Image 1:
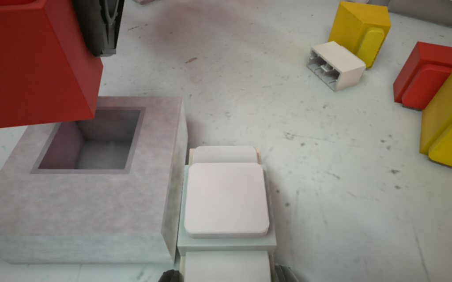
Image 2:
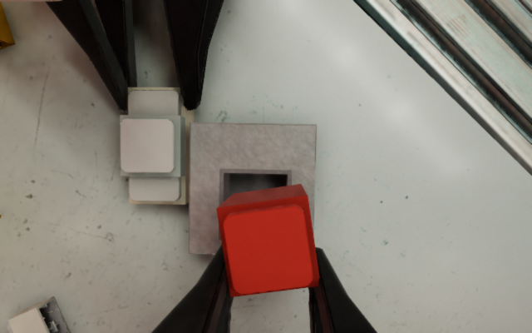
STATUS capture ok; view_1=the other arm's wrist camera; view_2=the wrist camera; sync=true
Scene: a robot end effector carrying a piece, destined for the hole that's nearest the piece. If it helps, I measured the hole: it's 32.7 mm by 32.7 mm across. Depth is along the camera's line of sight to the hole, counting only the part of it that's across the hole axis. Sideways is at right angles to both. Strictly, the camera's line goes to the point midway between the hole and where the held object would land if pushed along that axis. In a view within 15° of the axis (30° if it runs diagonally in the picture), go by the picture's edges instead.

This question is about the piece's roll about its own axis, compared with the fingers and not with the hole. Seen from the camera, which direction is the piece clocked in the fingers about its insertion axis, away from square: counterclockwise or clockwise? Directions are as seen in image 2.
counterclockwise

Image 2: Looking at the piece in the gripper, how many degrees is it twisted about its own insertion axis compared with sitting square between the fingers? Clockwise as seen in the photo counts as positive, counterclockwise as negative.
-10°

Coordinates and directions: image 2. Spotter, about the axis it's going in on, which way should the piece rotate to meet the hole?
Clockwise

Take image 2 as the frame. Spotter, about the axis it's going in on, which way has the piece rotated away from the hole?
Counterclockwise

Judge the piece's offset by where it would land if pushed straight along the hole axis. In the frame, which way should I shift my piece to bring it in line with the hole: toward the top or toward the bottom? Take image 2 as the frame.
top

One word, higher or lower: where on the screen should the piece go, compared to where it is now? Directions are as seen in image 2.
higher

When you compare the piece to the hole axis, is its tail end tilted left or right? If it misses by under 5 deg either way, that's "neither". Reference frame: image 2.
neither

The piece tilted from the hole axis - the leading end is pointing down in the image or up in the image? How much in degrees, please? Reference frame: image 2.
0 deg
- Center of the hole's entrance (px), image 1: [93, 136]
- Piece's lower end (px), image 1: [55, 94]
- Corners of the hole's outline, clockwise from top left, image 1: [68, 109], [140, 110], [124, 169], [37, 169]
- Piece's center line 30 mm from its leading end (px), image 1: [11, 14]
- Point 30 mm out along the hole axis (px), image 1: [63, 77]
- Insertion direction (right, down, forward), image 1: [-0.01, 0.65, 0.76]
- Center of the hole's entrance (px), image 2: [254, 205]
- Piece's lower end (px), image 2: [272, 222]
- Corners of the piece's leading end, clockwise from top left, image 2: [232, 193], [301, 183], [311, 252], [243, 261]
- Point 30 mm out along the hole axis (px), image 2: [249, 216]
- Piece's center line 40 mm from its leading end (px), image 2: [268, 248]
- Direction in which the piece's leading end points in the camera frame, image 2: [0.05, -0.05, 1.00]
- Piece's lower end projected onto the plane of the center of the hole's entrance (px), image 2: [272, 214]
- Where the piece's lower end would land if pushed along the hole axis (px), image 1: [75, 128]

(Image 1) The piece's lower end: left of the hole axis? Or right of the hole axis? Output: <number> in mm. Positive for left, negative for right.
5

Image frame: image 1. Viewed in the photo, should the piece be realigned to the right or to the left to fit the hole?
Right
